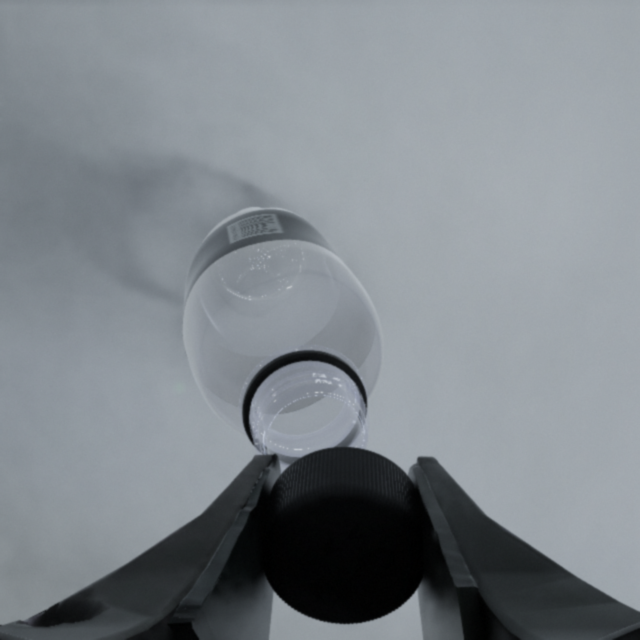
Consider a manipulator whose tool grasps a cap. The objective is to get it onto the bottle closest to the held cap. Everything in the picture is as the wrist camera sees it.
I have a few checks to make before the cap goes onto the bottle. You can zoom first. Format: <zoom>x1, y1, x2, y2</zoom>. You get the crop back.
<zoom>170, 280, 480, 590</zoom>
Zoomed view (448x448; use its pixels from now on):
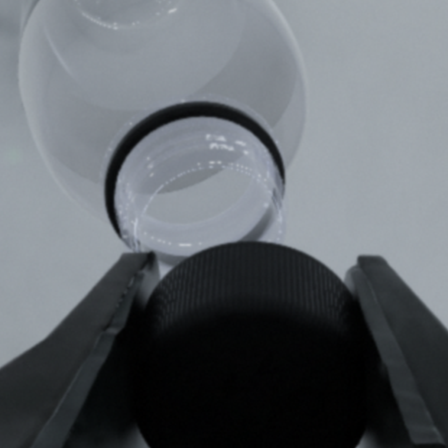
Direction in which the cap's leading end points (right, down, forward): [0.04, -0.35, 0.94]
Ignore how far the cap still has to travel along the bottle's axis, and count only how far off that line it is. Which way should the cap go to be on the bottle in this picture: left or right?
left
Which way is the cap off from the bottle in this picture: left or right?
right
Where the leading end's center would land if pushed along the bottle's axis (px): (221, 246)
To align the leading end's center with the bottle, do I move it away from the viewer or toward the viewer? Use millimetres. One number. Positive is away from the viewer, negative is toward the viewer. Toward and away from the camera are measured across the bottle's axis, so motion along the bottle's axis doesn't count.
-3
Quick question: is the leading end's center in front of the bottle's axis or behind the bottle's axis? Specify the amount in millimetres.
3 mm behind
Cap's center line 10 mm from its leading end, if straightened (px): (267, 385)
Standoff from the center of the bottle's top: 24 mm
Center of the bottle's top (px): (210, 232)
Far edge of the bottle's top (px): (230, 296)
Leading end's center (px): (251, 337)
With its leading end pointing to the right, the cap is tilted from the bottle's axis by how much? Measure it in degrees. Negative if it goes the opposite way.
+11
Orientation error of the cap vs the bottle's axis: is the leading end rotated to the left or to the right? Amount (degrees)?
11° right
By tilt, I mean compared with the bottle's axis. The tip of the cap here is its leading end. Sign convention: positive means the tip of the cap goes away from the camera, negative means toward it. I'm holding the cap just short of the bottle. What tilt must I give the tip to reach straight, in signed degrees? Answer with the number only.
-3
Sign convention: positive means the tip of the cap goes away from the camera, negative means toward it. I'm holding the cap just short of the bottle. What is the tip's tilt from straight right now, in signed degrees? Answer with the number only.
3
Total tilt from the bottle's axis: 12°
